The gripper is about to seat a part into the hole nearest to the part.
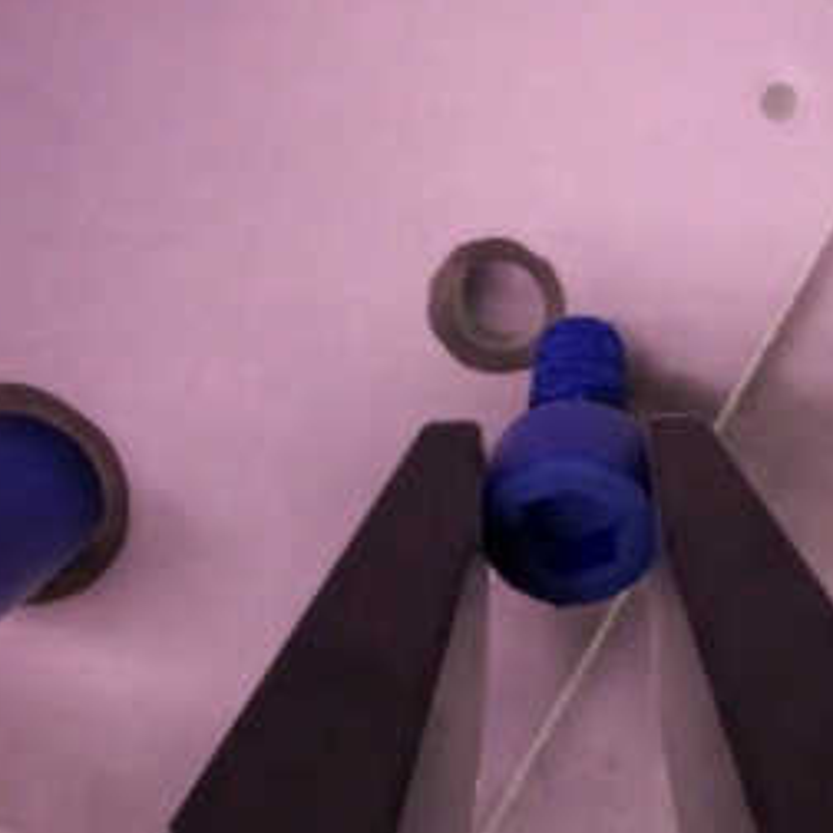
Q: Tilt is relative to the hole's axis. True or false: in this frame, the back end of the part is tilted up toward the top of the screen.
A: False
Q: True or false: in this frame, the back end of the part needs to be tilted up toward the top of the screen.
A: True
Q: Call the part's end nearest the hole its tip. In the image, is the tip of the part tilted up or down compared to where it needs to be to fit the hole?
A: up
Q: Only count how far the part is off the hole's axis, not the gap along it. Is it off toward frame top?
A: No
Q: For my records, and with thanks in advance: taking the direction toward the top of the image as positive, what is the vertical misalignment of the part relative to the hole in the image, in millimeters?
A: -4.0 mm
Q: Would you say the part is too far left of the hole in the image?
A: No
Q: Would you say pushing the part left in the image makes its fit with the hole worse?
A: No
